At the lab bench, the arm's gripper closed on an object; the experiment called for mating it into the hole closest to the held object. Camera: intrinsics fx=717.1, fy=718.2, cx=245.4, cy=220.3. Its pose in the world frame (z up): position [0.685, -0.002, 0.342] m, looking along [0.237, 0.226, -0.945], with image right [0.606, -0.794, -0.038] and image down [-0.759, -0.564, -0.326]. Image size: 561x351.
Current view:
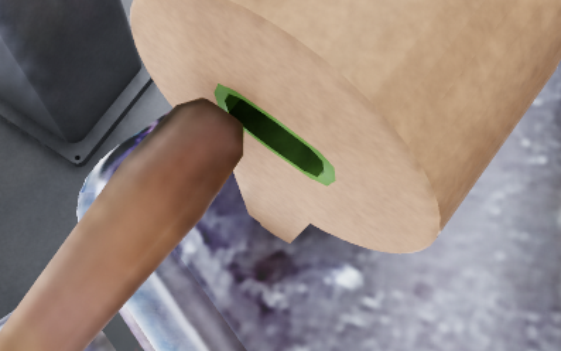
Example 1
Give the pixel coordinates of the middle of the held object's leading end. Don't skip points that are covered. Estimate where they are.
(225, 110)
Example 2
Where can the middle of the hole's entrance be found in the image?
(273, 136)
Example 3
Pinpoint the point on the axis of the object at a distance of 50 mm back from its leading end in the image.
(70, 304)
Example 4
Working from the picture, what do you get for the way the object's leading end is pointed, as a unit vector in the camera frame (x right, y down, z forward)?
[0.58, -0.77, 0.26]
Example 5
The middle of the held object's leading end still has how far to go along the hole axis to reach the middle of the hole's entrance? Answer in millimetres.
2.1 mm
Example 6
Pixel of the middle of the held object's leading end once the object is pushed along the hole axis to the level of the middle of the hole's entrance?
(231, 102)
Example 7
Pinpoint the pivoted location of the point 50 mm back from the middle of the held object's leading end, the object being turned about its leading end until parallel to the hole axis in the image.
(64, 299)
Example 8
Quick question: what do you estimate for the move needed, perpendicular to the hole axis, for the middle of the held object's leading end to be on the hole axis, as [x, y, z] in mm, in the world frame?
[0.0, -11.0, -2.2]
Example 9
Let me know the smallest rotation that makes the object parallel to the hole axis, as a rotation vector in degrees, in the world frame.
[0, -1, -2]
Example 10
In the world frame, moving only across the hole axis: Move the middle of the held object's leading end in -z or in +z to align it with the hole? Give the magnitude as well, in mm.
-z, 2.2 mm
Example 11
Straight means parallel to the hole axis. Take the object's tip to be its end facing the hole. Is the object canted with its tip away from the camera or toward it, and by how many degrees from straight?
Tip away from the camera, 1.6°
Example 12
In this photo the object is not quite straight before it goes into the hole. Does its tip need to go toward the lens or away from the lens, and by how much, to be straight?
Toward the lens, 1.6°
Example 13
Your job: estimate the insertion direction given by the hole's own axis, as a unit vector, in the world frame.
[1.00, 0.00, 0.00]
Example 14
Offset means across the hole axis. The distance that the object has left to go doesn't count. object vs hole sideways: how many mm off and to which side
11.2 mm, left
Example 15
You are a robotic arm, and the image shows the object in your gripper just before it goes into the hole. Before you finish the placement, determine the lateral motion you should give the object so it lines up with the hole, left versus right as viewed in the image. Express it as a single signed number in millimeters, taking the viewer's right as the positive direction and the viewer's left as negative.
+11.2 mm
